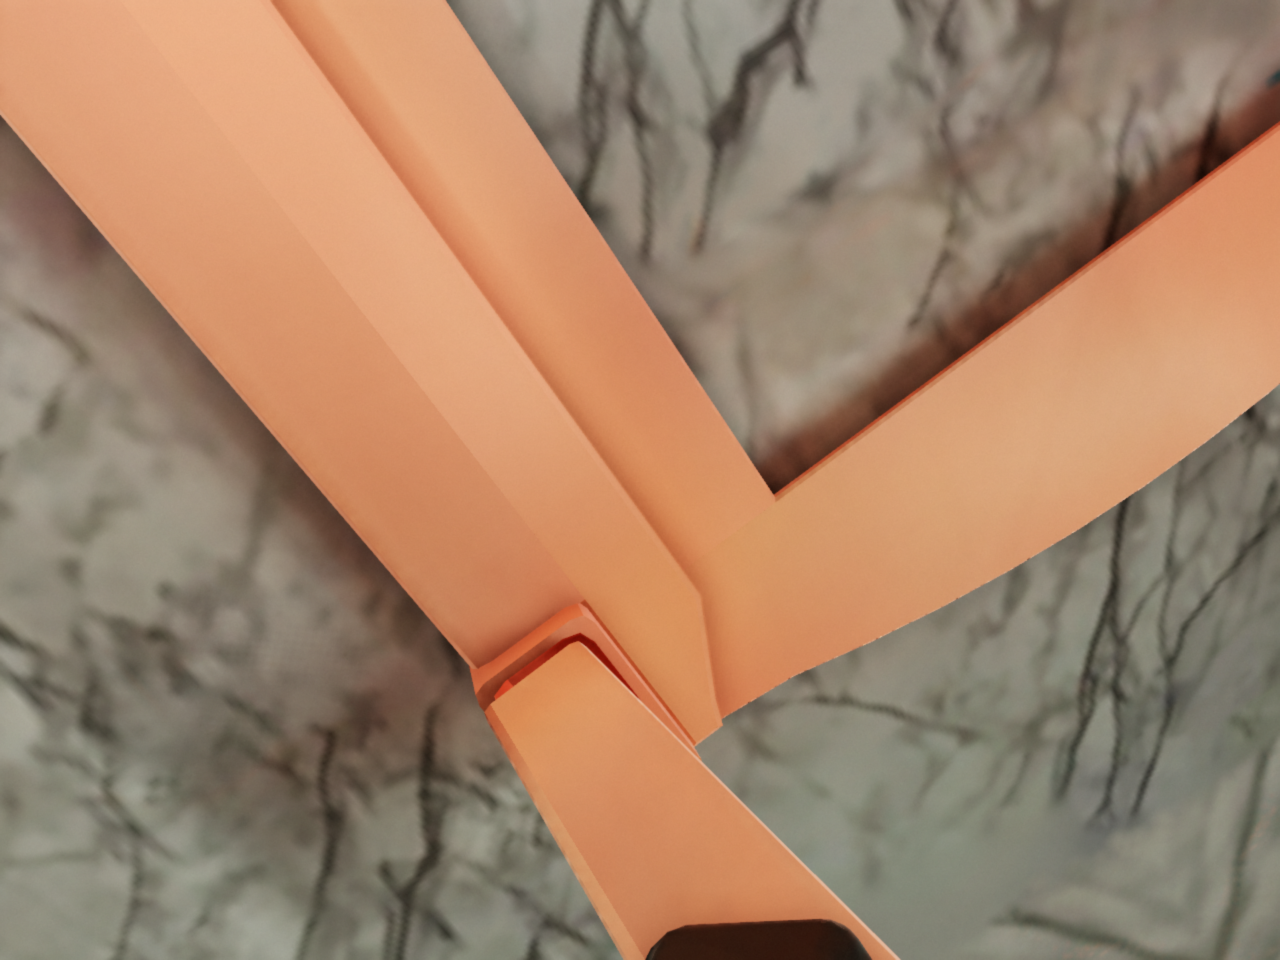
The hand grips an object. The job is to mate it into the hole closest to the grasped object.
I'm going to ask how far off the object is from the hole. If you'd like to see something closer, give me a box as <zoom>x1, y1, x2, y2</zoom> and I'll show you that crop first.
<zoom>280, 340, 900, 960</zoom>
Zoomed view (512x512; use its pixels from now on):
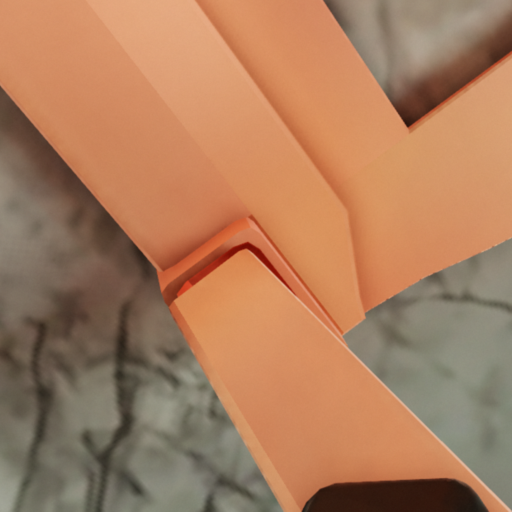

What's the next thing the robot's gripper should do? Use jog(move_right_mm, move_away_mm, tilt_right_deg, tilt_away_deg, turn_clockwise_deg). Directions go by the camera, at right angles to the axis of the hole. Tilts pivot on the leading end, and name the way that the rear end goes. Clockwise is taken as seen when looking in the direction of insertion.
jog(2.1, 1.9, -7, 5, -3)

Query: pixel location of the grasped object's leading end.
[255, 342]

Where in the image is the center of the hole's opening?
[259, 325]

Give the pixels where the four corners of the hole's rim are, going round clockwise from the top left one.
[168, 293], [249, 234], [343, 354], [268, 410]

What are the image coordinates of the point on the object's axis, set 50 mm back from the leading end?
[347, 463]

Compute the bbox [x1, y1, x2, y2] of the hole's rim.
[168, 234, 343, 410]

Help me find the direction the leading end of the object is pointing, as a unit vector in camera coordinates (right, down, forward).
[-0.32, -0.14, 0.94]

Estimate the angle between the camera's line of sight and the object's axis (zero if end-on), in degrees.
27°

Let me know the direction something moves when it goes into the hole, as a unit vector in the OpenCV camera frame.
[-0.23, -0.27, 0.93]

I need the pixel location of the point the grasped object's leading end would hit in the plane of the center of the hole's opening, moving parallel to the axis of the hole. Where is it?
[247, 321]
